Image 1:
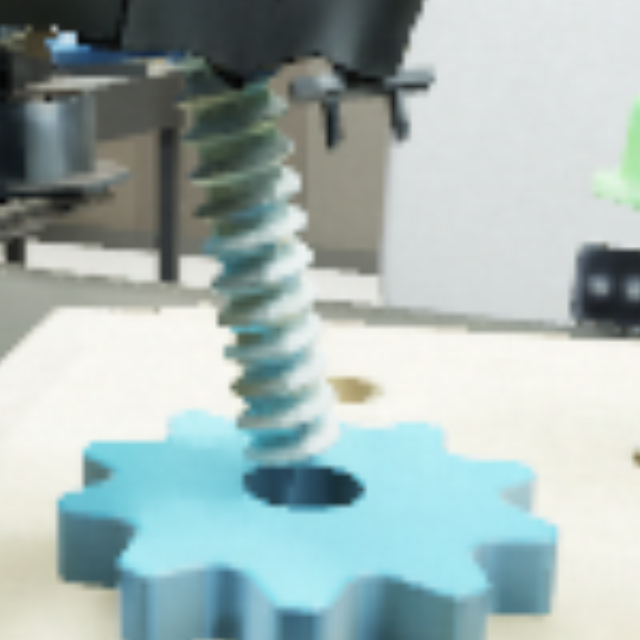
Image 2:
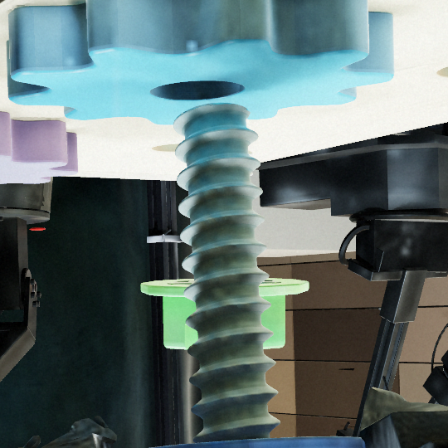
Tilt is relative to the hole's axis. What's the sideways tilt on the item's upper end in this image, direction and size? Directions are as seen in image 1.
Left, 11°
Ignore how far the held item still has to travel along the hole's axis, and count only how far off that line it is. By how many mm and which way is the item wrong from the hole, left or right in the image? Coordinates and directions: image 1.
1 mm left
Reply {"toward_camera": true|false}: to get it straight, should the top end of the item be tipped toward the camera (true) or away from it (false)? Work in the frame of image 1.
{"toward_camera": false}
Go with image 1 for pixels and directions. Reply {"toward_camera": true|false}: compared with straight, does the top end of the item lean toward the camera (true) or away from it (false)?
{"toward_camera": true}
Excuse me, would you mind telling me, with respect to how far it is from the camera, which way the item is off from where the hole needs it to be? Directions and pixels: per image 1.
Too far from the camera
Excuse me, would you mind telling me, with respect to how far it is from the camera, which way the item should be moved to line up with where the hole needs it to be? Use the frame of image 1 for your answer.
Nearer the camera
